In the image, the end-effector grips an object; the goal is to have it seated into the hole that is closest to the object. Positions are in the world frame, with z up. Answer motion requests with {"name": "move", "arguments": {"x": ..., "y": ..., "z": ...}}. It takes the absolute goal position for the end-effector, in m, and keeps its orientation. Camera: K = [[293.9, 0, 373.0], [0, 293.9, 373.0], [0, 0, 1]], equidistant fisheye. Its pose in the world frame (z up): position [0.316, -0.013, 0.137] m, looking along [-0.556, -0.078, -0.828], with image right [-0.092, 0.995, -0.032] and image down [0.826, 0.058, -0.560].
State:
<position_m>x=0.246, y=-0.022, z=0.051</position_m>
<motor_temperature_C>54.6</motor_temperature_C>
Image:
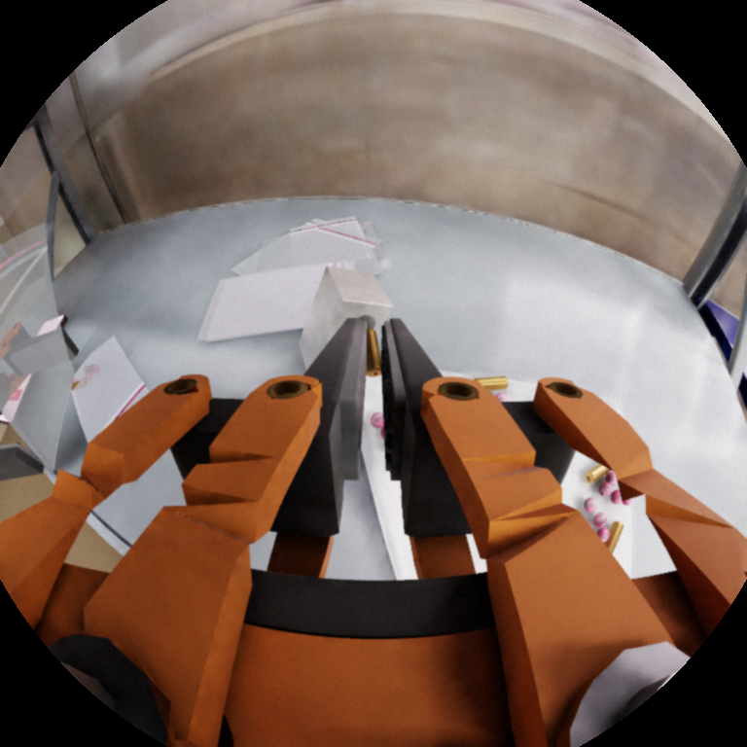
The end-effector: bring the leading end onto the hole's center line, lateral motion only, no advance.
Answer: {"name": "move", "arguments": {"x": 0.246, "y": -0.021, "z": 0.045}}
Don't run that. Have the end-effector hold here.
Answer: {"name": "move", "arguments": {"x": 0.246, "y": -0.022, "z": 0.051}}
